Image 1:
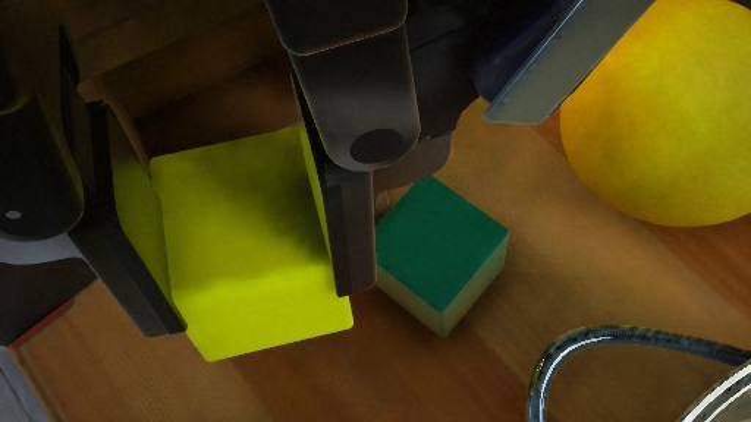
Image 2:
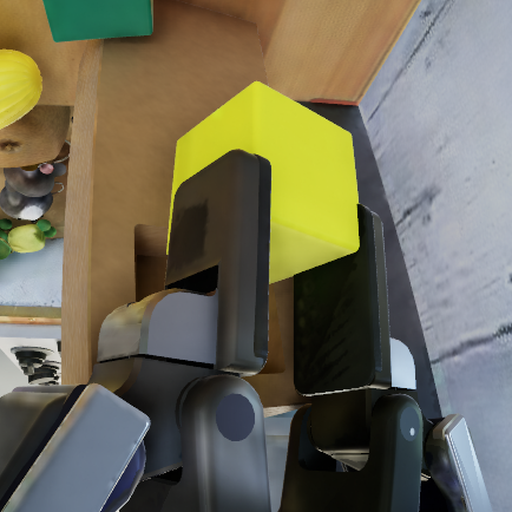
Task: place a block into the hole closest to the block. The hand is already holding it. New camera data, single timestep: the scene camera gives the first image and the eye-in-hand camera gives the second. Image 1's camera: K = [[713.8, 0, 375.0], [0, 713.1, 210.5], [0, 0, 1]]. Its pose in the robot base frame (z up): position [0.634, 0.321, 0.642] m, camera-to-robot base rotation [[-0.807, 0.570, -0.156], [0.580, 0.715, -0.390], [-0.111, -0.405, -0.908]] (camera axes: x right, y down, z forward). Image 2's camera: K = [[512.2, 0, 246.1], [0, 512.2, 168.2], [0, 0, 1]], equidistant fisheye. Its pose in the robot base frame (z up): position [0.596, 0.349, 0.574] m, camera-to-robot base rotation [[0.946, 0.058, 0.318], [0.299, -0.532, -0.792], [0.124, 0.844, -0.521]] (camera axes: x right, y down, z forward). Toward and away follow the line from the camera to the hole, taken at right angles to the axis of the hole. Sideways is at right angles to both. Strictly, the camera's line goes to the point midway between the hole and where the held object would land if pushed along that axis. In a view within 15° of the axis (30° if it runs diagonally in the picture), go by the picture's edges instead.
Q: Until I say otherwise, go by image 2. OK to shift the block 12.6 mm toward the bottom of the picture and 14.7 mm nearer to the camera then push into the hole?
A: Not yet. Swing the block's tail end 13° toward the top of the picture and 5° nearer to the camera, pivoting on its leading end. Turn it 5° anticlockwise, as seen from its tail end. Then make that move, and slide it straight in.
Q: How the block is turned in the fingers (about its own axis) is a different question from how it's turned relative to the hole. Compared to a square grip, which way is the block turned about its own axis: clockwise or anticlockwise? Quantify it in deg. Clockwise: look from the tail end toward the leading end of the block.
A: 1° anticlockwise
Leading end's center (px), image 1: (245, 183)
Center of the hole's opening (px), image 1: (214, 100)
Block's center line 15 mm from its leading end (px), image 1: (256, 248)
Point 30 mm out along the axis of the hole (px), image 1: (279, 239)
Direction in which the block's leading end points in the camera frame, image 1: [-0.23, -0.83, 0.51]
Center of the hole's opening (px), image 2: (209, 300)
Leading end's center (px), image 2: (222, 213)
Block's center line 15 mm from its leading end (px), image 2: (264, 191)
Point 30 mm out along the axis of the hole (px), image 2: (275, 248)
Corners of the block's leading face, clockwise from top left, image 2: (175, 139), (268, 179), (269, 285), (164, 257)
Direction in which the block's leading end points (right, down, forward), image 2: [-0.64, 0.38, 0.67]
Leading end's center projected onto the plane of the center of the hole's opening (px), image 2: (211, 225)
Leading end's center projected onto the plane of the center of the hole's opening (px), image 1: (233, 157)
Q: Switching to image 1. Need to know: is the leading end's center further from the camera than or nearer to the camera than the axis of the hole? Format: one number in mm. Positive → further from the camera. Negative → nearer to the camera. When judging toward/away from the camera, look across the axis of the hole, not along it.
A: +19.3
